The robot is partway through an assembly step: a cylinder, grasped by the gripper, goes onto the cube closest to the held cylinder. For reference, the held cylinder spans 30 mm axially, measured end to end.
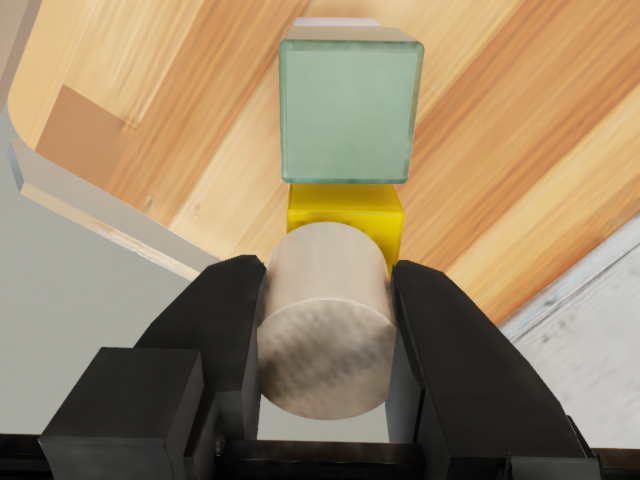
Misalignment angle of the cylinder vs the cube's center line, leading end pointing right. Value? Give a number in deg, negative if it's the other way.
0.9
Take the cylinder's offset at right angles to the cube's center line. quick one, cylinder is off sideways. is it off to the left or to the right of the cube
to the left
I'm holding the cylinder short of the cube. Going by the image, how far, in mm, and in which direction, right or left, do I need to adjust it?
4.2 mm, right
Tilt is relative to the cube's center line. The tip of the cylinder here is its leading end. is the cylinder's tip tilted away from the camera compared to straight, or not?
yes
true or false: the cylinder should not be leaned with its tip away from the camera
true
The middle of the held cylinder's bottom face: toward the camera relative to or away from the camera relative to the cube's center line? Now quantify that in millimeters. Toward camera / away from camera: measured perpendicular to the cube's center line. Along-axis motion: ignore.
toward, 0.4 mm
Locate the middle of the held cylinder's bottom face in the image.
x=326, y=275
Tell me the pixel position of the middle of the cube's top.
x=342, y=262
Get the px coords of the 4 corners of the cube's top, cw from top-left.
x=285, y=210, x=406, y=213, x=392, y=308, x=285, y=305
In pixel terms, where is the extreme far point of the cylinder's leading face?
x=329, y=324
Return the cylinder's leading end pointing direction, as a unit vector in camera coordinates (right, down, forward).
[0.01, -0.46, 0.89]
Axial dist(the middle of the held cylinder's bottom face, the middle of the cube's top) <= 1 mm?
no
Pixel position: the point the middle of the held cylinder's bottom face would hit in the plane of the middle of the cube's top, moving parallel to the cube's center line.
x=325, y=262
